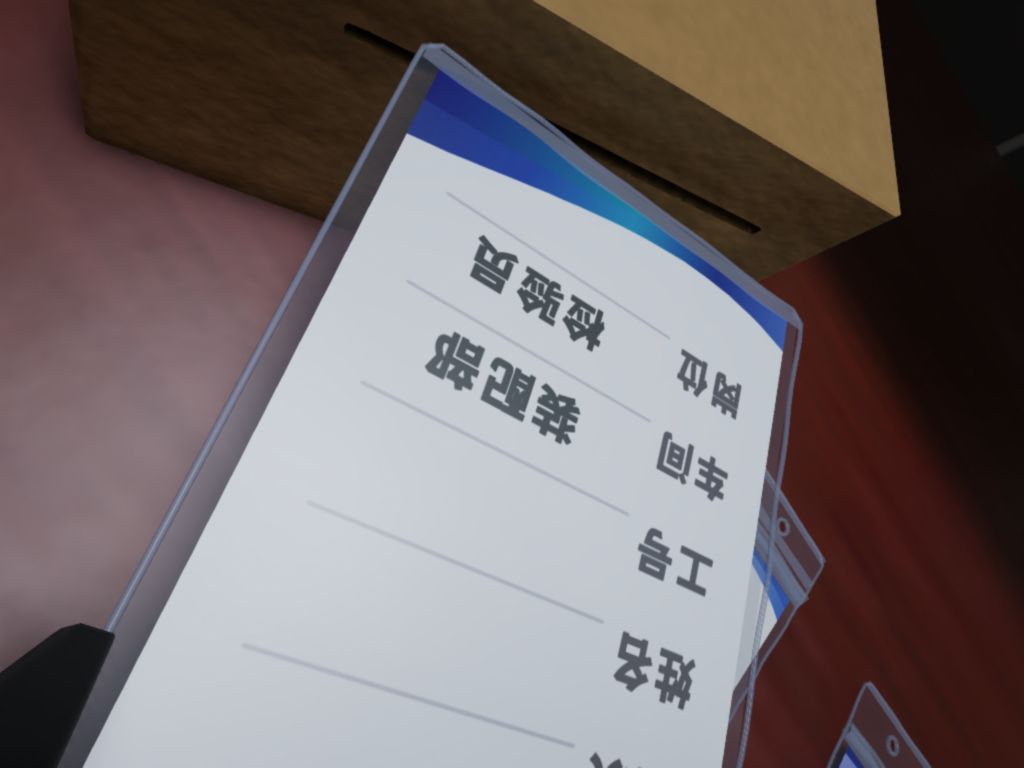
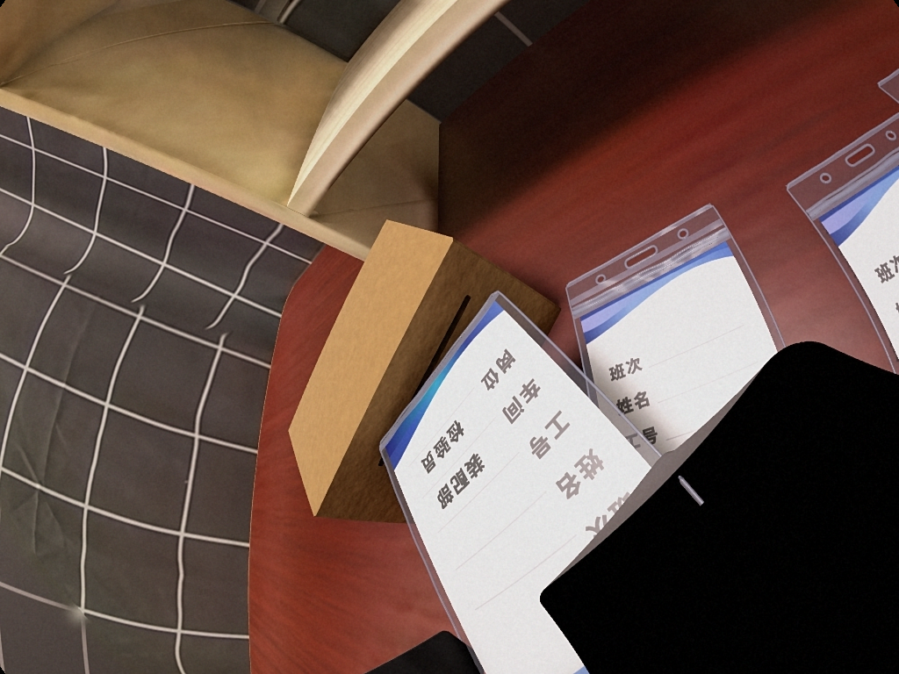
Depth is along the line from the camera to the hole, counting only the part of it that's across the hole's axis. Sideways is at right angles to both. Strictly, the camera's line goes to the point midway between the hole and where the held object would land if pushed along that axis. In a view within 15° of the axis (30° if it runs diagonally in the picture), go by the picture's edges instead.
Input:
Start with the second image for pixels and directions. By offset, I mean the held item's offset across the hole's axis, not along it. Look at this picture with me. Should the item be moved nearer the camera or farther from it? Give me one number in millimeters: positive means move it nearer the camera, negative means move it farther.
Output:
-7 mm
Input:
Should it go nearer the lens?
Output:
No
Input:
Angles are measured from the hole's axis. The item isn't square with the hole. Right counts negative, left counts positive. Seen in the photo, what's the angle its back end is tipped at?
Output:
11.1°
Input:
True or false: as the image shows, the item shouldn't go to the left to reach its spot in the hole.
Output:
False
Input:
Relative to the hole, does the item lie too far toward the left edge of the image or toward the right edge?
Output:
It lies too far toward the right edge.
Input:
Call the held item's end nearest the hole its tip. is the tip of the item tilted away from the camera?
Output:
no
